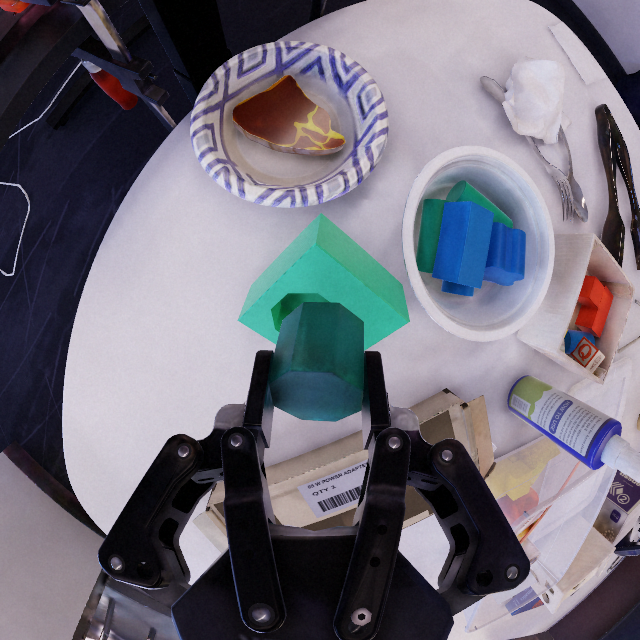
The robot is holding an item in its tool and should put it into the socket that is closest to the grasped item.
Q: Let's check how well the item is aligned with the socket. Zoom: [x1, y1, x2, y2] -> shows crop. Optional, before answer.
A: [210, 190, 500, 480]
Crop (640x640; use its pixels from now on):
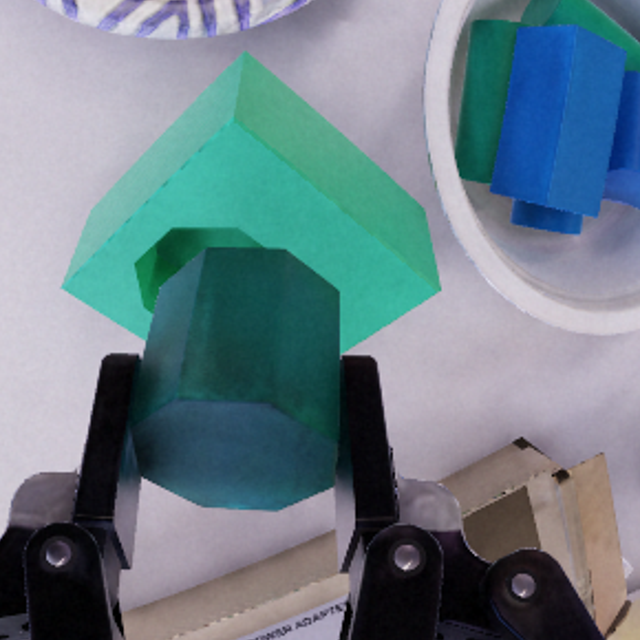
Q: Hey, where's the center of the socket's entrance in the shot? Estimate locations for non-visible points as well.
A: (211, 286)
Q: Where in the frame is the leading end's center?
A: (250, 313)
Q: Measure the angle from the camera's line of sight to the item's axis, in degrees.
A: 46
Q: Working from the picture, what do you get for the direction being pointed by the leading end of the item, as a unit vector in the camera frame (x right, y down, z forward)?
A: [0.10, -0.69, 0.72]
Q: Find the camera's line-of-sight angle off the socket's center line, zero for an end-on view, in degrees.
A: 44
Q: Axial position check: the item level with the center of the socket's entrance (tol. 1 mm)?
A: No
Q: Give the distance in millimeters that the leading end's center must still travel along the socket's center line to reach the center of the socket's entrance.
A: 27.4 mm
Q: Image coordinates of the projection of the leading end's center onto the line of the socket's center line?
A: (200, 363)
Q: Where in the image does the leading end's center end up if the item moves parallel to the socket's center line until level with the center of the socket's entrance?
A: (257, 235)
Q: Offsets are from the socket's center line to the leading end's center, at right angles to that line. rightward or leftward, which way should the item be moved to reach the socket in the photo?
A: leftward
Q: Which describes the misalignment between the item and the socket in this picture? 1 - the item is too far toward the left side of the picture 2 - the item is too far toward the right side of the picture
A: 2
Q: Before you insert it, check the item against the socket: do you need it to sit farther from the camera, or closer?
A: Farther
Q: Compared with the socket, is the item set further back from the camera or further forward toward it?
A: Further forward
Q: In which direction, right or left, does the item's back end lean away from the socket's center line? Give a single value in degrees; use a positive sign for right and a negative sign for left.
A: -1
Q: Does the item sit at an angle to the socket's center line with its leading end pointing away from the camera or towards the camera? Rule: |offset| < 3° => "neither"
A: neither
